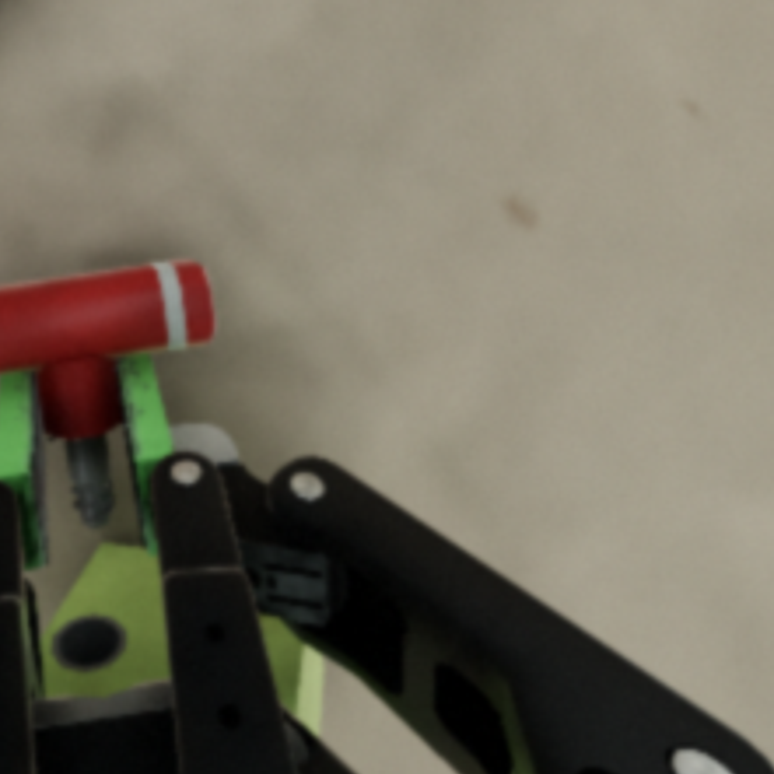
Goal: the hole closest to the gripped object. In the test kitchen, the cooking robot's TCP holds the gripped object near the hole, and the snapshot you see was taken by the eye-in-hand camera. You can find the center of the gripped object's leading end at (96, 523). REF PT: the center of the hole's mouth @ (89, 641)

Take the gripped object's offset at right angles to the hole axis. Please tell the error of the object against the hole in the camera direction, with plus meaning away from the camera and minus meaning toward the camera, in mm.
+6 mm

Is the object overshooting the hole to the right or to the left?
right

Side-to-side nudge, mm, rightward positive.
-5 mm

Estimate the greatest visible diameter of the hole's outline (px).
62 px

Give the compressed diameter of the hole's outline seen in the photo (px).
45 px

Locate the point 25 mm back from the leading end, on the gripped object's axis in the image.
(82, 413)

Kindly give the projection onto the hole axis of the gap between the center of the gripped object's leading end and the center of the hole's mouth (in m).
0.022 m

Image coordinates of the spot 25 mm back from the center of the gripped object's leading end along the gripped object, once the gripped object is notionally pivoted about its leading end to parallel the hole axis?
(84, 413)

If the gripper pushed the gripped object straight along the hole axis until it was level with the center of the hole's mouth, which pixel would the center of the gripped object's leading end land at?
(108, 618)

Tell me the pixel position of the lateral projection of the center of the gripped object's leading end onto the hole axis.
(77, 541)
